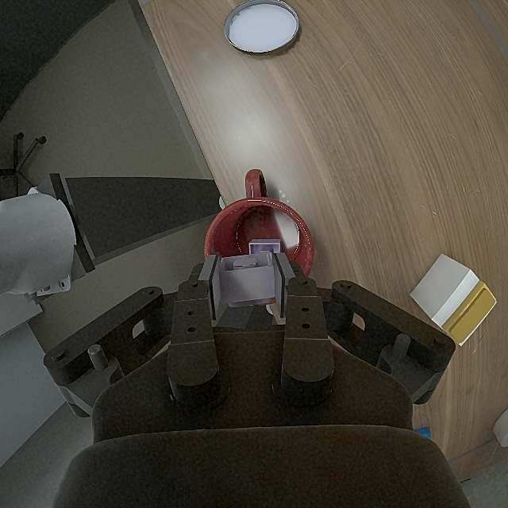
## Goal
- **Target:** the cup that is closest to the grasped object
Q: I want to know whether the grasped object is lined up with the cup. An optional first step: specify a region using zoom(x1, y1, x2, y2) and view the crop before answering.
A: zoom(190, 180, 350, 340)
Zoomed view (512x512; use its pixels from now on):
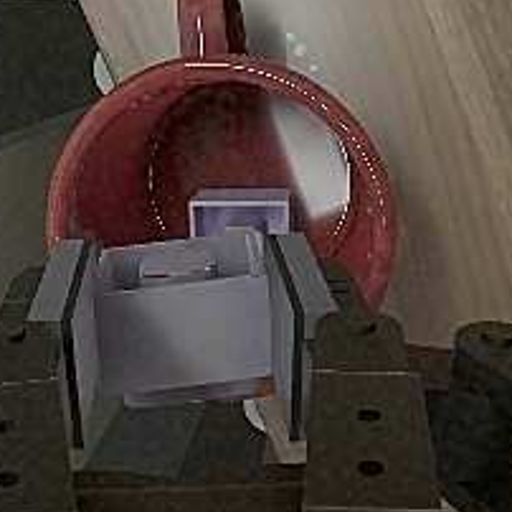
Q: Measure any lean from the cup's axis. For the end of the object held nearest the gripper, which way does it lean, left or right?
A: right
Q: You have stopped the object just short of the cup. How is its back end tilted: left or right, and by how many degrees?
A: Right, 12°
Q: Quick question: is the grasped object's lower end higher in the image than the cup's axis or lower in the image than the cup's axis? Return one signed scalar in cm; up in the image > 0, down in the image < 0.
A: 0.0
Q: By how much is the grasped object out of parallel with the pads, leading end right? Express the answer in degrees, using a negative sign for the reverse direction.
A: 0
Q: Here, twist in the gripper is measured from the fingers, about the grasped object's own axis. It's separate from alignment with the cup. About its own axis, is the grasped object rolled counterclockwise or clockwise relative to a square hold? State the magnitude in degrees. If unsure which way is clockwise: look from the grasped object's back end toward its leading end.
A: counterclockwise, 6°
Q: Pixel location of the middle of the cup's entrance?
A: (215, 237)
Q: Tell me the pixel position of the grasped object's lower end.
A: (182, 283)
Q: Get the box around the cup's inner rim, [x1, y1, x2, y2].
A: [63, 76, 375, 383]
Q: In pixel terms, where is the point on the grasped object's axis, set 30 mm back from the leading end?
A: (184, 333)
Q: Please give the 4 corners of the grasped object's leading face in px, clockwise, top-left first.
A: (102, 249), (251, 230), (261, 315), (116, 333)
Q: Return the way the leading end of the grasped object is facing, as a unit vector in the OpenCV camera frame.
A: [-0.04, -0.25, 0.97]
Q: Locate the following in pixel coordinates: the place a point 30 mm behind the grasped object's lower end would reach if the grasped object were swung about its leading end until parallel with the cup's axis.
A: (150, 333)
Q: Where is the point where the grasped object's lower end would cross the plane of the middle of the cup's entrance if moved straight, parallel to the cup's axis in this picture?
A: (211, 238)
